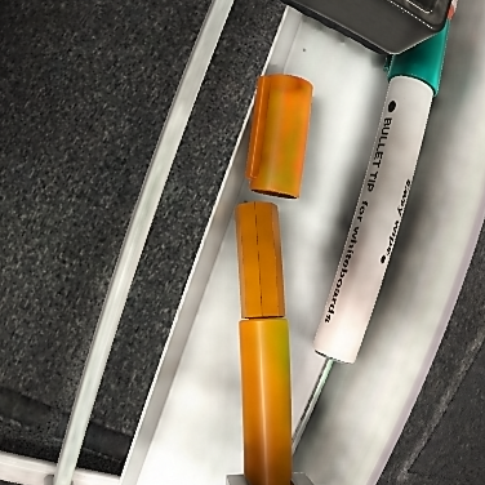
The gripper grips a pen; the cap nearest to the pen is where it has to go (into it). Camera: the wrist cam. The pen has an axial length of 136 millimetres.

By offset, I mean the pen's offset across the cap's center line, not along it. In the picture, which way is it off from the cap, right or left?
left

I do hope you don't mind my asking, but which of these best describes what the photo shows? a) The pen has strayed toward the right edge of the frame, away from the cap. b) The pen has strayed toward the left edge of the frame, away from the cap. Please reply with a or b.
b

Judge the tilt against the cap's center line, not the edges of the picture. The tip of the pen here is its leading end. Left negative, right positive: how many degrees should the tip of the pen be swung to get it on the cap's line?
13°

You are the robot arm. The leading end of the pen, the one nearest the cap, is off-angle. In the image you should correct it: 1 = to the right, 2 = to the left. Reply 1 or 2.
1

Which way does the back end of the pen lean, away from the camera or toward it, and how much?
Toward the camera, 12 degrees.

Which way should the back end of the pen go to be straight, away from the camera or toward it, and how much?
Away from the camera, 12 degrees.

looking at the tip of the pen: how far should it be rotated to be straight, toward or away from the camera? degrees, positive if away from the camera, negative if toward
-12°
